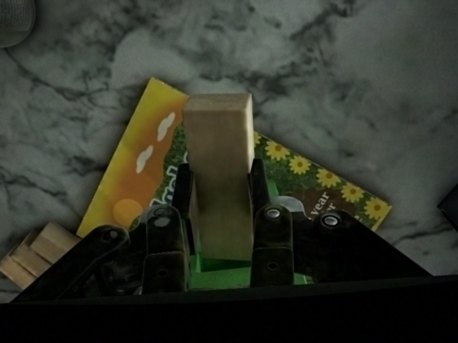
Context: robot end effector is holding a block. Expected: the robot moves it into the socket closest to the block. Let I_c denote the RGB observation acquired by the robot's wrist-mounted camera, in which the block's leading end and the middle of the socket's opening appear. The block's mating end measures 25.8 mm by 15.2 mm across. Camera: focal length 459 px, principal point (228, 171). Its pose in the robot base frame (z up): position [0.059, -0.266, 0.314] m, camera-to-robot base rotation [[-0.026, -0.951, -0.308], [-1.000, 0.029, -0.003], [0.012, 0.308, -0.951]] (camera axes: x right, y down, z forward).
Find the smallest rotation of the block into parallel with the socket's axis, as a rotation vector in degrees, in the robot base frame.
[-1, 14, 2]

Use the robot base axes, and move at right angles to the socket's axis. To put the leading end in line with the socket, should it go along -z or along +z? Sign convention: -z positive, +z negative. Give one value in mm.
3

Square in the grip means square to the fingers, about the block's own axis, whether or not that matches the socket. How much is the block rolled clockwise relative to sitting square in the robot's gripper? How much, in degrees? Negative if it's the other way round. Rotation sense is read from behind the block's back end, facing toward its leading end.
10.9

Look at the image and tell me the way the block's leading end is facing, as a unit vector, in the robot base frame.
[-0.97, -0.07, -0.24]

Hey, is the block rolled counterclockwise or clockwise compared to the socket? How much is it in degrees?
clockwise, 12.0 deg

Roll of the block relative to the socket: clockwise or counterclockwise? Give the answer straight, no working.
clockwise

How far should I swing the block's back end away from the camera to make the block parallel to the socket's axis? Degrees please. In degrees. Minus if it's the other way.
13.7

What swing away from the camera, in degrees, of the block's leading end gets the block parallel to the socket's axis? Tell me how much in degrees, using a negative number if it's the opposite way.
-13.7

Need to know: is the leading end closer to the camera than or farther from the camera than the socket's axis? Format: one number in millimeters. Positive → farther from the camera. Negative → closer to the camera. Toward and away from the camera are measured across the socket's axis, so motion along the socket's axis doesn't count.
-3

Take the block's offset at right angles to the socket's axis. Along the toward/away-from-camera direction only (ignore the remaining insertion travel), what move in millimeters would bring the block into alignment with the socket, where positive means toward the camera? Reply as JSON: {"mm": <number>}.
{"mm": -3}
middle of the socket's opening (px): (228, 258)
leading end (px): (230, 249)
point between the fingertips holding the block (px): (221, 179)
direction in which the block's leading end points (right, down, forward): [0.09, 0.85, 0.52]
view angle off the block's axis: 48.8 deg
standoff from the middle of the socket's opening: 6 mm
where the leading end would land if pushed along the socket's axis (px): (232, 260)
